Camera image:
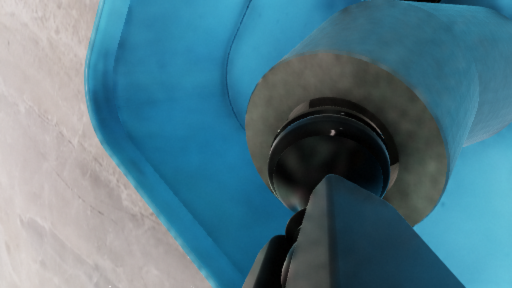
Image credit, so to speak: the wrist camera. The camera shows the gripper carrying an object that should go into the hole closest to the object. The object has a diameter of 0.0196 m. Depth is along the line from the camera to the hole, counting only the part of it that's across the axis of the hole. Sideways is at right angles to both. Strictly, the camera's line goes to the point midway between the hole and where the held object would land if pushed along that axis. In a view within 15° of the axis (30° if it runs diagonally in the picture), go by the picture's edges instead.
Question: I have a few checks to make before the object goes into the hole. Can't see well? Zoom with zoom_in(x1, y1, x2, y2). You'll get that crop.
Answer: zoom_in(190, 48, 430, 288)
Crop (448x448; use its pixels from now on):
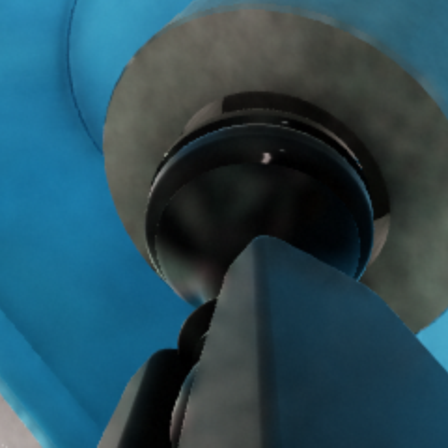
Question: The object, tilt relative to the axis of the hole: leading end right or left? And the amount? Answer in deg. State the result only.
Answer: left, 18 degrees
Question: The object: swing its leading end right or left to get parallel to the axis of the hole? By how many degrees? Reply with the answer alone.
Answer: right, 18 degrees
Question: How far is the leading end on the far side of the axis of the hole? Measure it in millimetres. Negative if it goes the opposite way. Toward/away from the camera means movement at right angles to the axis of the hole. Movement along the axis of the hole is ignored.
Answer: -1.2
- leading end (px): (259, 199)
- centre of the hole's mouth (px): (276, 195)
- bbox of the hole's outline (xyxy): [173, 91, 390, 291]
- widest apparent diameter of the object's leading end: 219 px
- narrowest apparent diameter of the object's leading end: 179 px
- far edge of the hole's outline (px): (225, 264)
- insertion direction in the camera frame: [0.46, -0.49, 0.74]
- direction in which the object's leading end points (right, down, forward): [0.14, -0.54, 0.83]
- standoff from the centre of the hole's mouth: 3.5 mm
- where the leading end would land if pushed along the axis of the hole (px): (273, 180)
